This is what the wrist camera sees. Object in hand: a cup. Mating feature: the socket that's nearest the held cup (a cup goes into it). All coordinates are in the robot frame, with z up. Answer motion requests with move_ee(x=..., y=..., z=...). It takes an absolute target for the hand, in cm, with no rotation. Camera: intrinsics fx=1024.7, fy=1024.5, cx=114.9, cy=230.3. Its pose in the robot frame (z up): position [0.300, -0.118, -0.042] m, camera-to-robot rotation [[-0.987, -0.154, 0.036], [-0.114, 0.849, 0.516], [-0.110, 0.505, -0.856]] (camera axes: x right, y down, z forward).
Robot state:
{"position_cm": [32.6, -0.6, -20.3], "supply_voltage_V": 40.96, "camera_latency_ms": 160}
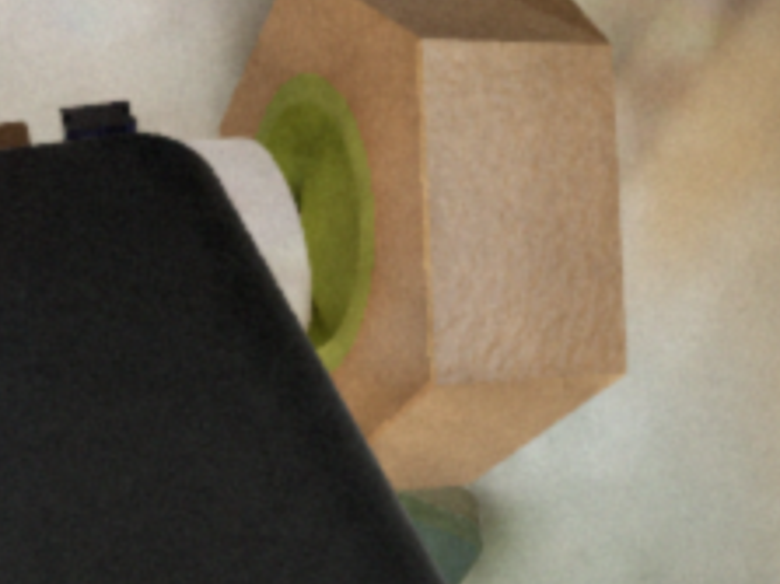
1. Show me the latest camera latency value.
160 ms
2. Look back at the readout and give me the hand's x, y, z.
[32.6, -0.6, -20.3]
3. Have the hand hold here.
move_ee(x=32.6, y=-0.6, z=-20.3)
